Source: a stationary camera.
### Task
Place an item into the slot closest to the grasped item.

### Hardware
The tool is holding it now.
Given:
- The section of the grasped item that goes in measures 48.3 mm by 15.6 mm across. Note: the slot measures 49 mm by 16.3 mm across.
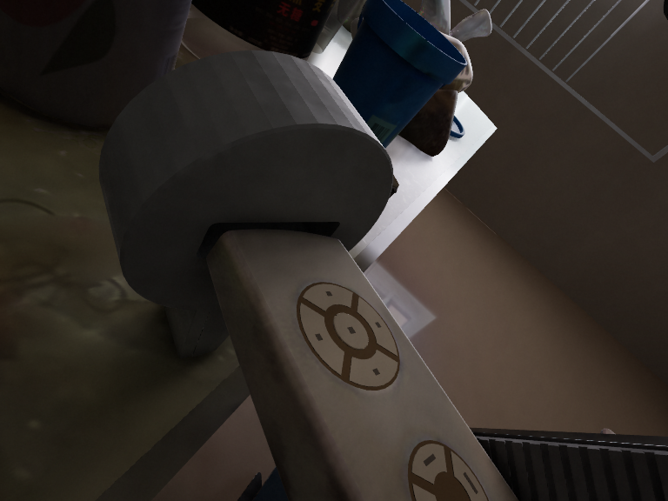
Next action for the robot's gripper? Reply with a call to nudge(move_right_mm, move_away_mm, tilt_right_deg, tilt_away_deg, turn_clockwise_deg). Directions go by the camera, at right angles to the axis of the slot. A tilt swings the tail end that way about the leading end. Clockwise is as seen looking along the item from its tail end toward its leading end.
nudge(-0.2, 0.3, -1, 2, -7)
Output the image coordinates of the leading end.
(278, 242)
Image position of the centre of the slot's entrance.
(275, 238)
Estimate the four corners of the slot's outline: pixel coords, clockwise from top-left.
(210, 222), (342, 221), (320, 249), (194, 258)
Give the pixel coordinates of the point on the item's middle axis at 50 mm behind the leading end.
(352, 386)
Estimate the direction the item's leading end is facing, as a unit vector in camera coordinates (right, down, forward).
[-0.46, -0.77, 0.45]
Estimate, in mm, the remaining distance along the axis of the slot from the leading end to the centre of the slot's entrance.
2 mm
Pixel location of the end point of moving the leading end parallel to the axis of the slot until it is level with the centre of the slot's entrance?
(275, 237)
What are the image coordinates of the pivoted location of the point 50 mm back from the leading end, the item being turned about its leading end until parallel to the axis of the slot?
(349, 389)
